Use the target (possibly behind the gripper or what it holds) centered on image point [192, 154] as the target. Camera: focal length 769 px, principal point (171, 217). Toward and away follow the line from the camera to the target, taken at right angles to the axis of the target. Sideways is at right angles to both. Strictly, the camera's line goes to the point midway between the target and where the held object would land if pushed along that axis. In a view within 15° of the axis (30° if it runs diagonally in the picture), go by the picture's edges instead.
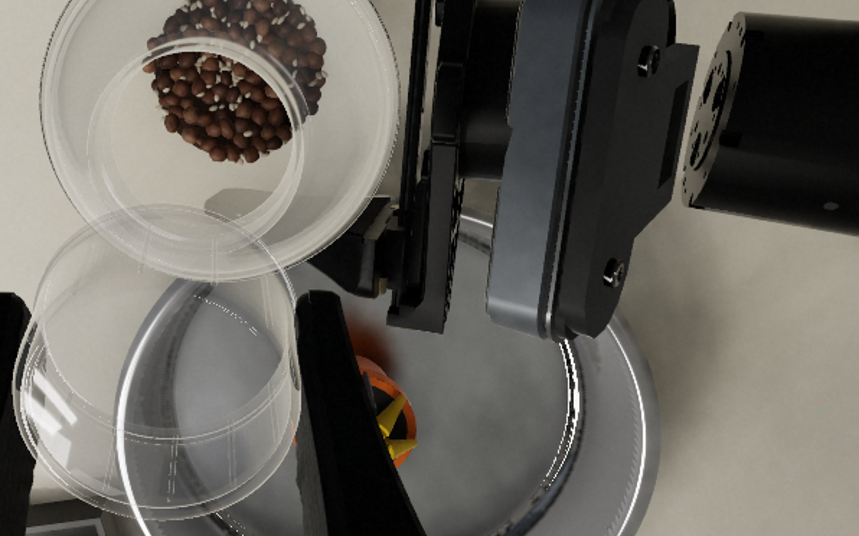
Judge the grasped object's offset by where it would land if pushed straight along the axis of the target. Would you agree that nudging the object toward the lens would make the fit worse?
No

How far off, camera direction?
27 mm too far from the camera.

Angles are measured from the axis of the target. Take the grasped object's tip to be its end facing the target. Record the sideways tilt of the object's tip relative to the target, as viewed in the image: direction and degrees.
Left, 6°

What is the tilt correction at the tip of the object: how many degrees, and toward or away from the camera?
4° away from the camera

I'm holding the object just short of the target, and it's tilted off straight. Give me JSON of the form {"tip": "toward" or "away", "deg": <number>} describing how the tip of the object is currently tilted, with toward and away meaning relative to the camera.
{"tip": "toward", "deg": 4}

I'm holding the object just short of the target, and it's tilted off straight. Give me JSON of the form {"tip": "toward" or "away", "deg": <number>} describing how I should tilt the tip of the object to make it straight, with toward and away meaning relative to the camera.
{"tip": "away", "deg": 4}
